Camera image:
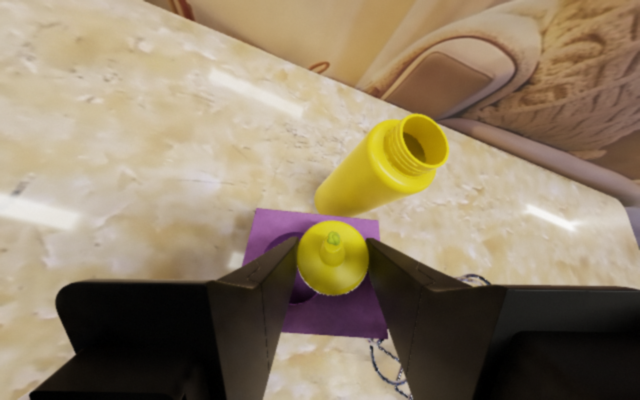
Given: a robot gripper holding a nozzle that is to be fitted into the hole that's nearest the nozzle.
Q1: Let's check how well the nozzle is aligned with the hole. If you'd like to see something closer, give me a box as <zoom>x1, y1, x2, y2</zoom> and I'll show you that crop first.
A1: <zoom>180, 130, 440, 390</zoom>
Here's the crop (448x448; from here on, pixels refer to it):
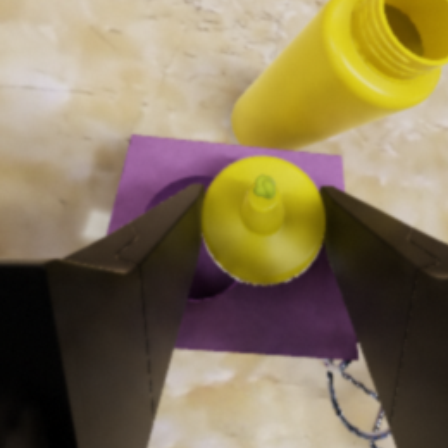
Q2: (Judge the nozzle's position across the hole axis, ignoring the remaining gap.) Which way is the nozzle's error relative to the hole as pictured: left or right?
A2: Right
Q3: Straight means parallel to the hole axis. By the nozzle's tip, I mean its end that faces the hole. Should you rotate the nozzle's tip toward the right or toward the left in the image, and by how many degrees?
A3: Toward the left, 8°
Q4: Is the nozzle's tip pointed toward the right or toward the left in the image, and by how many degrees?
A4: Toward the right, 8°
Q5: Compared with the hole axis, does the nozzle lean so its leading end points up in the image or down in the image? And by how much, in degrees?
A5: up, 1 degree
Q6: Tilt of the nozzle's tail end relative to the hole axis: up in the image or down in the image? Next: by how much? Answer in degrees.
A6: down, 1 degree
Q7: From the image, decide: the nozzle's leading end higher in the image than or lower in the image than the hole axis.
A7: higher
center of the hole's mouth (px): [198, 233]
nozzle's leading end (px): [262, 222]
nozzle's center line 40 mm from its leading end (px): [263, 191]
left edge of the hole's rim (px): [137, 232]
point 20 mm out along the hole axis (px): [197, 222]
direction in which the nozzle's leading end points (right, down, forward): [0.05, 0.45, 0.89]
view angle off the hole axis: 9 degrees
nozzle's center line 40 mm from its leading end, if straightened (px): [288, 189]
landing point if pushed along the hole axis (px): [257, 227]
